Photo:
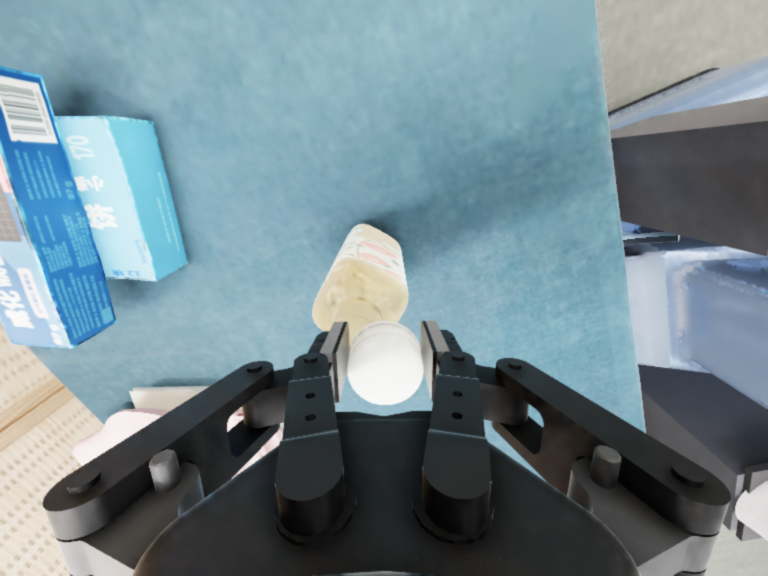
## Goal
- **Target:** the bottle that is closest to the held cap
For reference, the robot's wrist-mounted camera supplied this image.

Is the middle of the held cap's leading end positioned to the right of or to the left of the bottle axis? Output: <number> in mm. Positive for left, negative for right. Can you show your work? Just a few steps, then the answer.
Leading end at (385, 354), bottle at (353, 339)
Gap along the axis ≈ 14.7 mm
Pushed straight on, it lands at (385, 339)
Its miss has a component of 31.3 px right
Scale that way ≈ 1.75 px/mm
Offset = 31.3 / 1.75 = 17.9 mm
Final answer: -17.9
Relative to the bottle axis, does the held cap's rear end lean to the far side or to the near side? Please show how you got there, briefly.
If it were straight, the held cap would be seen about 34° from end-on
It's seen about 27° from end-on
Its rear end leans 34 - 27 = 7° to the near side, so its leading end points to the far side
Final answer: Near side
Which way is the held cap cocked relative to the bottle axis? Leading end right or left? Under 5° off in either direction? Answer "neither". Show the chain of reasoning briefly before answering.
Leading end at (385, 354)
10 mm back along its center line: (385, 363)
If it were straight, that would be at (385, 365)
The difference has a component of 0.2 px left
At about 2.01 px/mm, that's 0.2 / 2.01 = 0.1 mm
Its rear end leans asin(0.1 / 10) = 1° that way, so its leading end points right
Final answer: neither
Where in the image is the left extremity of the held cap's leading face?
(349, 351)
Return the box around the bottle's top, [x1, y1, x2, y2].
[326, 314, 381, 363]
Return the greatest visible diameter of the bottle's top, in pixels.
56
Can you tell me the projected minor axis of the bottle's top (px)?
48
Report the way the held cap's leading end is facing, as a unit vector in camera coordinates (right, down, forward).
[0.00, -0.25, 0.97]
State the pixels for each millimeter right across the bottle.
1.7
